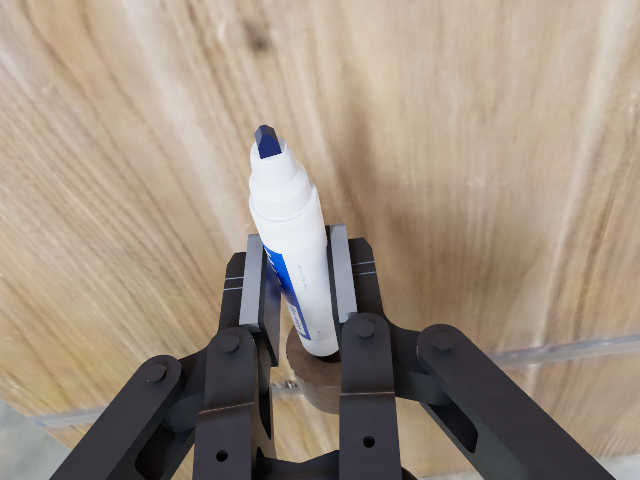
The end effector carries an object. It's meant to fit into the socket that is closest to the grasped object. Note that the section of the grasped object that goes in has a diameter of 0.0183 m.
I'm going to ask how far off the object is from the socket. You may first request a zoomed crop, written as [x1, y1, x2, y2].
[190, 210, 380, 400]
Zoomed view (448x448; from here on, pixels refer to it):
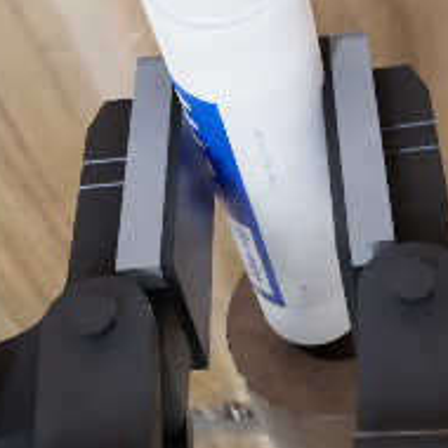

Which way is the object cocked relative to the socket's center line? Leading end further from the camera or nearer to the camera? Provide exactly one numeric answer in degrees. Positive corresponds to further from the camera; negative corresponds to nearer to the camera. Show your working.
If it were straight, the object would be seen about 34° from end-on
It's seen about 23° from end-on
Its back end leans 34 - 23 = 11° nearer to the camera, so its leading end points further from the camera
Answer: 11

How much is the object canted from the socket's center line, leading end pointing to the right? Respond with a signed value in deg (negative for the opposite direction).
-1

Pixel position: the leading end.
(313, 296)

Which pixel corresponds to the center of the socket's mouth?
(339, 309)

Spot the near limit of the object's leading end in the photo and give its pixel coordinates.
(327, 343)

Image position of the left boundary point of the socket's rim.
(284, 327)

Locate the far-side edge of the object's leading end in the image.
(298, 251)

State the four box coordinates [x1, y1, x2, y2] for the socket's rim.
[283, 261, 396, 360]

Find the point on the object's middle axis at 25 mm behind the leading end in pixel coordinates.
(295, 235)

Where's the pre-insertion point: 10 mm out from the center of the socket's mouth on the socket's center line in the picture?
(329, 278)

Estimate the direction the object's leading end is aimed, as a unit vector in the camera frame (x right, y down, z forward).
[0.12, 0.54, 0.83]

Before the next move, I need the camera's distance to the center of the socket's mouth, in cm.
22.1 cm

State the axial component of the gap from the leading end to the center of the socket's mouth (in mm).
5.9

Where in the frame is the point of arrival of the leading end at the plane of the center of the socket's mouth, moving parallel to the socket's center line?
(319, 314)

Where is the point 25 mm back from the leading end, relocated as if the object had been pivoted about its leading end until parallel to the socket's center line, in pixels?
(284, 211)

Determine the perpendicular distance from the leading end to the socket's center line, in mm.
3.7
